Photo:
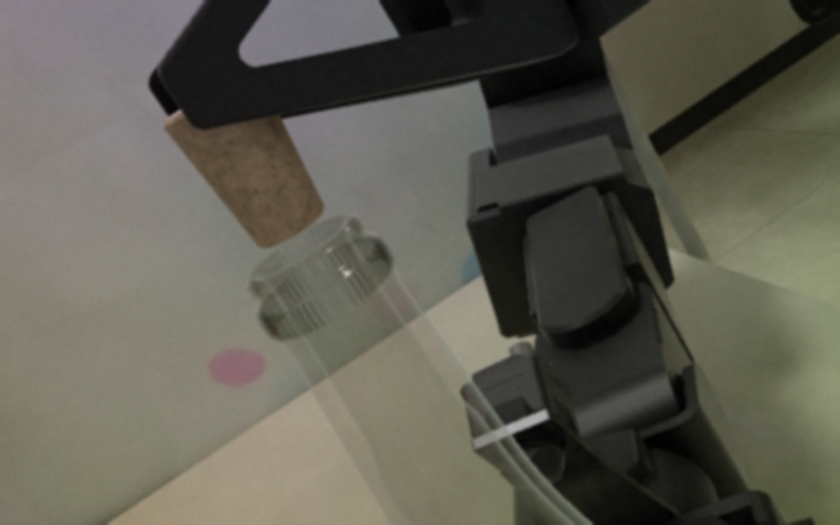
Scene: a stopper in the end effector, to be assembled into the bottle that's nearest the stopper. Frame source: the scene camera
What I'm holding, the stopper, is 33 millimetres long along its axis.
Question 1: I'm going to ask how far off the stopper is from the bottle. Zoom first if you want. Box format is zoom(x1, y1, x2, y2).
zoom(160, 90, 380, 310)
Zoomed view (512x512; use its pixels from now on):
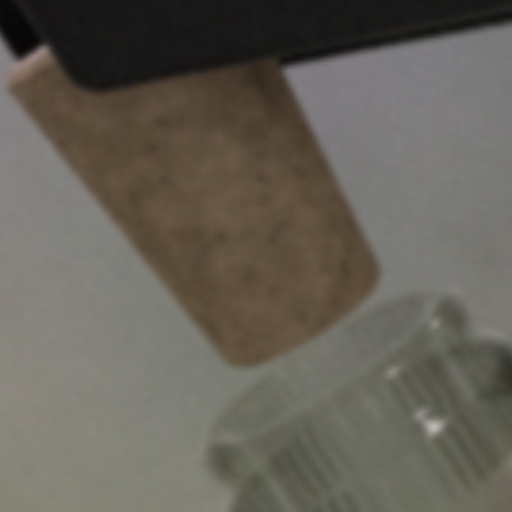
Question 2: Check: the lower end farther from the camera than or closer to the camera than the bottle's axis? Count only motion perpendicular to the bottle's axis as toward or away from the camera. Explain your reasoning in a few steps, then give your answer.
Lower end at (308,322), bottle at (322,363)
Gap along the axis ≈ 2.6 mm
Pushed straight in, it lands at (323,345)
Its miss has a component of 15.1 px farther from the camera
Scale that way ≈ 2.22 px/mm
Offset = 15.1 / 2.22 = 6.8 mm
Final answer: farther
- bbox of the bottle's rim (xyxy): [219, 295, 426, 434]
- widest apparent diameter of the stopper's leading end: 183 px
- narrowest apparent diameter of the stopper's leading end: 34 px
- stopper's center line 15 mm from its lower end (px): (221,185)
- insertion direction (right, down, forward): [0.50, 0.82, 0.28]
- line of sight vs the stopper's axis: 79°
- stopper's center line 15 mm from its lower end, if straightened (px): (219,186)
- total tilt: 1°
